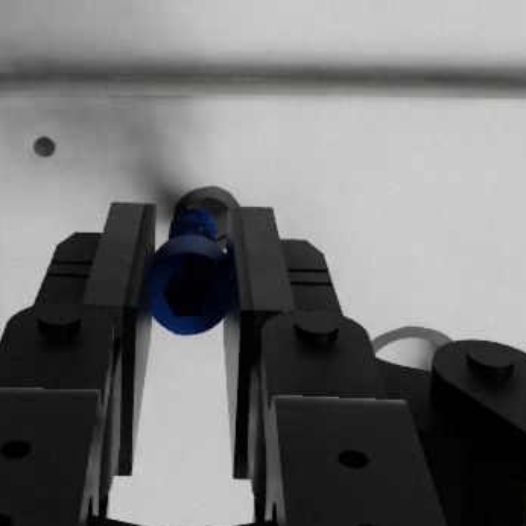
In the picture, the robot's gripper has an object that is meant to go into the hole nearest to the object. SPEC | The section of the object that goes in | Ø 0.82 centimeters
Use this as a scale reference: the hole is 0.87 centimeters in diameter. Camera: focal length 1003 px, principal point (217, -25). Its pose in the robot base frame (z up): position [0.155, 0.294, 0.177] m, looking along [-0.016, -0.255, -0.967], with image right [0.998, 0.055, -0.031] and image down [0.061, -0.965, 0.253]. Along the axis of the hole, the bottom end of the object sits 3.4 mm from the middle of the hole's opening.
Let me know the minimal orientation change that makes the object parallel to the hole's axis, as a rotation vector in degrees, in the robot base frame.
[10, -1, 0]
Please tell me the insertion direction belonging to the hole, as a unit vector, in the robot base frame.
[0.00, 0.00, -1.00]
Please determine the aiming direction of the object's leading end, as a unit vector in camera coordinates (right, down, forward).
[0.00, -0.09, 1.00]
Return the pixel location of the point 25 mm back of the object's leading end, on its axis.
(189, 286)
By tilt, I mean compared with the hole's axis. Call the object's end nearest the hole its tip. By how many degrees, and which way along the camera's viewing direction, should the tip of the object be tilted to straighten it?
10° toward the camera
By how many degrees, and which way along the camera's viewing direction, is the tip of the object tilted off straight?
10° away from the camera
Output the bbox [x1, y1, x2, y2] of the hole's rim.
[184, 197, 233, 242]
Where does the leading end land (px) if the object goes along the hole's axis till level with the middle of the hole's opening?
(194, 220)
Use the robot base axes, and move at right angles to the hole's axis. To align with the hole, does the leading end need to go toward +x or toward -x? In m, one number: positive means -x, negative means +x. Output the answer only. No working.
-0.003
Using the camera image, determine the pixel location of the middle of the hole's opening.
(208, 220)
